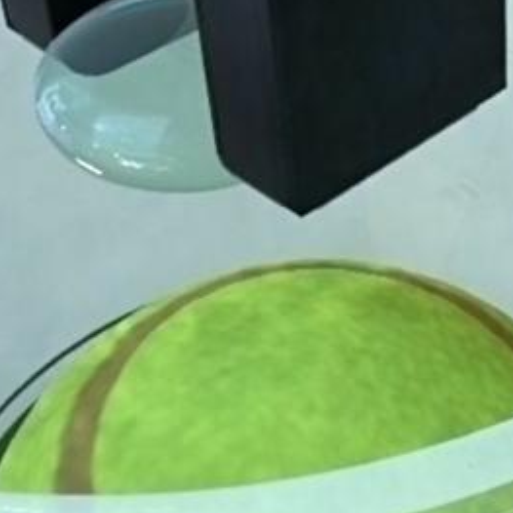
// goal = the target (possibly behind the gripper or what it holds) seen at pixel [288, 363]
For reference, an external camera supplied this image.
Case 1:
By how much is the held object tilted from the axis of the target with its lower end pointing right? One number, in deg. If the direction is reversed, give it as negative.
-1.2
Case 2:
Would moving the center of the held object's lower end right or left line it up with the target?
Right
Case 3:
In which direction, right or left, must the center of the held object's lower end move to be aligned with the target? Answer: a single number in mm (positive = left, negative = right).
-4
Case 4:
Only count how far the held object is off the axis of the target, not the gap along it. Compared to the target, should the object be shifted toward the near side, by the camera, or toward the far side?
Toward the far side, 1 mm.
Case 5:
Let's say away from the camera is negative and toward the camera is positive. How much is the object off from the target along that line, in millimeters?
+1 mm
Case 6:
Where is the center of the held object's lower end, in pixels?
(194, 119)
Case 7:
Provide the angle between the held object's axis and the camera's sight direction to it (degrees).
52.6°
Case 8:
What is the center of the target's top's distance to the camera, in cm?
14.8 cm
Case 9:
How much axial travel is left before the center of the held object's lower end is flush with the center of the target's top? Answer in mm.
29 mm
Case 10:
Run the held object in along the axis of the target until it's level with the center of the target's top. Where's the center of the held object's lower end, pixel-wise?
(246, 382)
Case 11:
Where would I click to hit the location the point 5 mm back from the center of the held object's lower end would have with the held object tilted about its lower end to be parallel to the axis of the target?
(183, 63)
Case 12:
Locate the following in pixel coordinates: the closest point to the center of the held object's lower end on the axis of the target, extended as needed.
(244, 101)
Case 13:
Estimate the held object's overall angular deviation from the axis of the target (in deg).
1.6°
